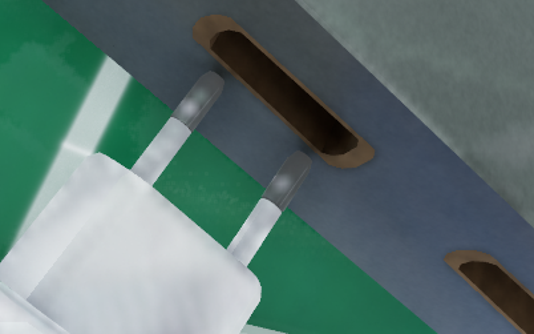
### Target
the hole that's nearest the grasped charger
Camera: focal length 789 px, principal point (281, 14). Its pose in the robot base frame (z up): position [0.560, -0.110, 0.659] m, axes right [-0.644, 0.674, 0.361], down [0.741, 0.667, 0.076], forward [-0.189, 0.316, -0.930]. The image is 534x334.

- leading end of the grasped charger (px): (262, 115)
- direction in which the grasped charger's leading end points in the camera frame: [0.55, -0.73, 0.40]

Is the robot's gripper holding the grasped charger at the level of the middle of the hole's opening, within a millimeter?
yes
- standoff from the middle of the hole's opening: 0.6 mm
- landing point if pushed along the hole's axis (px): (264, 112)
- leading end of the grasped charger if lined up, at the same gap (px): (283, 98)

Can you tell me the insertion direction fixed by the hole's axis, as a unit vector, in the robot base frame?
[-0.88, 0.00, -0.48]

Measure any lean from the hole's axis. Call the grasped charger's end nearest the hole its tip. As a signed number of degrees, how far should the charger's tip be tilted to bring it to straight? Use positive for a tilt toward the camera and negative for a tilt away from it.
-14°

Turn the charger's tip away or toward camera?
away

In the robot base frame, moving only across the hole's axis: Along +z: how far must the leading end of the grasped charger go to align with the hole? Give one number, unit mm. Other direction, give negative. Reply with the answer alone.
5.8

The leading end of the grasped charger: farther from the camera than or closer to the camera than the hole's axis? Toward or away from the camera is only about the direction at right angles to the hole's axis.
farther

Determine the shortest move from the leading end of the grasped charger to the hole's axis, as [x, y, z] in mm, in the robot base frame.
[-3.2, -1.7, 5.8]

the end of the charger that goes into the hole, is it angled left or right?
right
